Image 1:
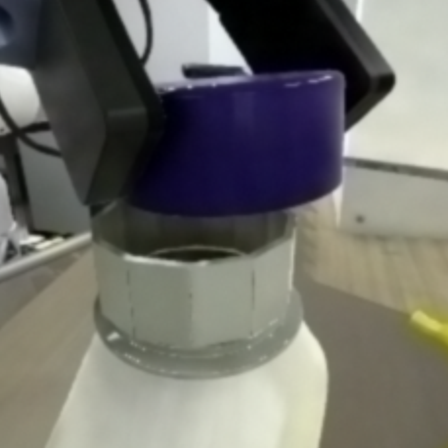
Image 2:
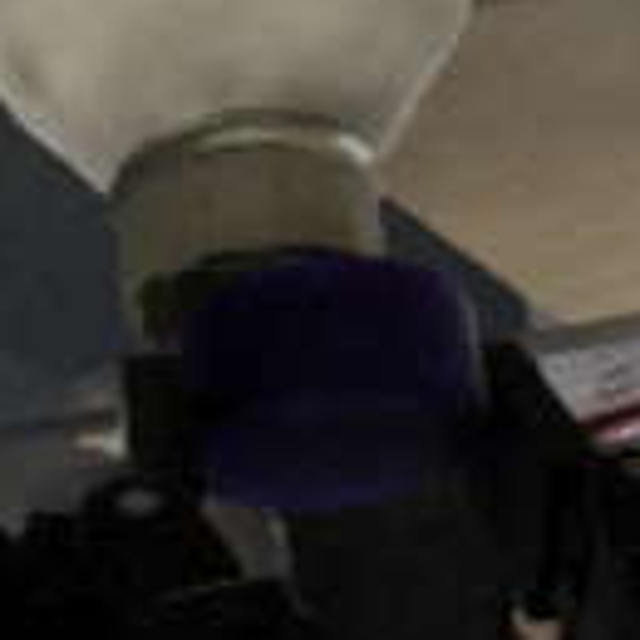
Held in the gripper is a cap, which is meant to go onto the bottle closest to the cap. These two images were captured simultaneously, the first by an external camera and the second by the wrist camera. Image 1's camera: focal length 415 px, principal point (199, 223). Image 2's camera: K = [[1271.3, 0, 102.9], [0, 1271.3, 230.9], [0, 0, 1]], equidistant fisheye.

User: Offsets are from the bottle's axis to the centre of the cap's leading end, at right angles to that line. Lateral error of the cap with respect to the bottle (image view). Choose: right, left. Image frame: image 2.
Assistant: Right
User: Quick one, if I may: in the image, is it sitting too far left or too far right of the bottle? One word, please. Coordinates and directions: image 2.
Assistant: right
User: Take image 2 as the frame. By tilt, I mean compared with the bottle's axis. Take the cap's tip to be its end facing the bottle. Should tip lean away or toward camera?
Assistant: toward
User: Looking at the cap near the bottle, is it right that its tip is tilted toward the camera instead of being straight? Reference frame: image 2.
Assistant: No
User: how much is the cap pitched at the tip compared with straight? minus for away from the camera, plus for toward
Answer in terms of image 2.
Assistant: -3.7°
